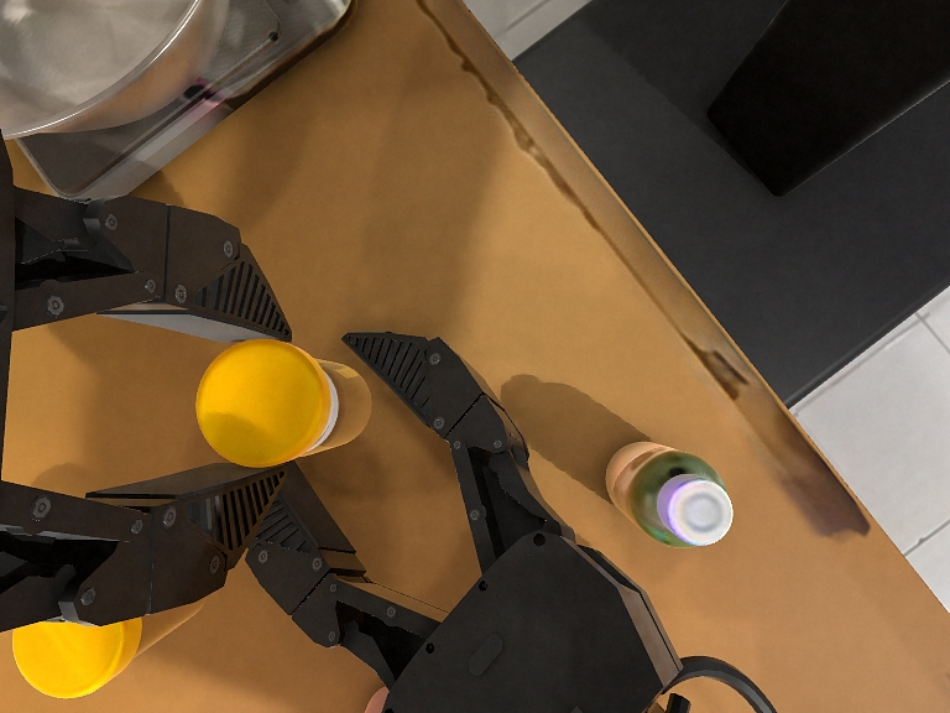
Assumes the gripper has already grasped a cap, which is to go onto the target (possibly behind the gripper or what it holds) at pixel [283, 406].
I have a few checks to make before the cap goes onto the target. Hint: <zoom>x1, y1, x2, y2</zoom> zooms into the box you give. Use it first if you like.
<zoom>160, 300, 360, 500</zoom>
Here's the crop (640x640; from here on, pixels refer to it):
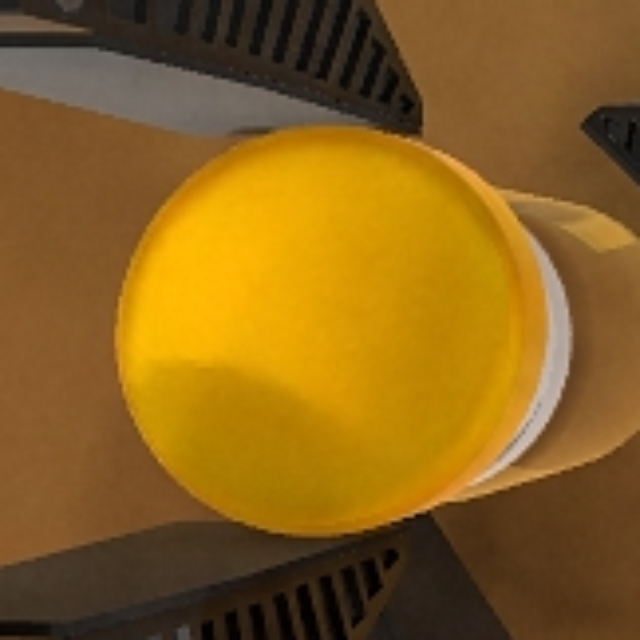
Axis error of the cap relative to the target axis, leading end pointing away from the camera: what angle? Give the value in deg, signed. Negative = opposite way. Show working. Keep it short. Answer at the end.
Leading end at (356, 328)
10 mm back along its center line: (322, 328)
If it were straight, that would be at (318, 329)
The difference has a component of 3.2 px toward the camera
At about 8.98 px/mm, that's 3.2 / 8.98 = 0.4 mm
Its back end leans asin(0.4 / 10) = 2° that way, so its leading end points away from the camera
Answer: 2
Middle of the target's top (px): (396, 342)
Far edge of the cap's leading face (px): (162, 335)
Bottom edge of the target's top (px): (398, 503)
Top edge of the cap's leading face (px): (356, 135)
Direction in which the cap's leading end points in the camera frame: [0.01, 0.09, 1.00]
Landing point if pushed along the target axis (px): (401, 327)
